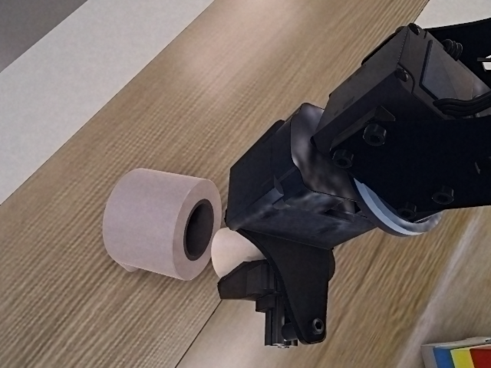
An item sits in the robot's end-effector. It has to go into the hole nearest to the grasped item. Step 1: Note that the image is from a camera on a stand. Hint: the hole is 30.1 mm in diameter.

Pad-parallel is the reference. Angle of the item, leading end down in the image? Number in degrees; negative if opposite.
-2

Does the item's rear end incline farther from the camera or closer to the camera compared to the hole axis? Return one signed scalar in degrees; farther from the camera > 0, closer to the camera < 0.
-12

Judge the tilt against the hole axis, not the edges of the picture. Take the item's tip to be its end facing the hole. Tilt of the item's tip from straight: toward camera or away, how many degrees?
Away, 12°

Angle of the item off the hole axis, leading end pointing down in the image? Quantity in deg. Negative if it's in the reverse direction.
16

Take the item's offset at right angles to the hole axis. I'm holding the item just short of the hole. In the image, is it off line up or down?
down
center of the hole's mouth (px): (199, 229)
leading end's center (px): (225, 254)
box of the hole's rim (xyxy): [185, 203, 212, 256]
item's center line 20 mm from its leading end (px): (258, 251)
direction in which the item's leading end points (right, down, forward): [-0.86, 0.17, 0.47]
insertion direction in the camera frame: [-0.92, -0.16, 0.36]
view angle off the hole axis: 64°
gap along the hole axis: 17.8 mm
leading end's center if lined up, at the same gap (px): (228, 236)
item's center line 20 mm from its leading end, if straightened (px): (260, 262)
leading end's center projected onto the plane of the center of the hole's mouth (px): (196, 247)
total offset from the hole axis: 10.2 mm
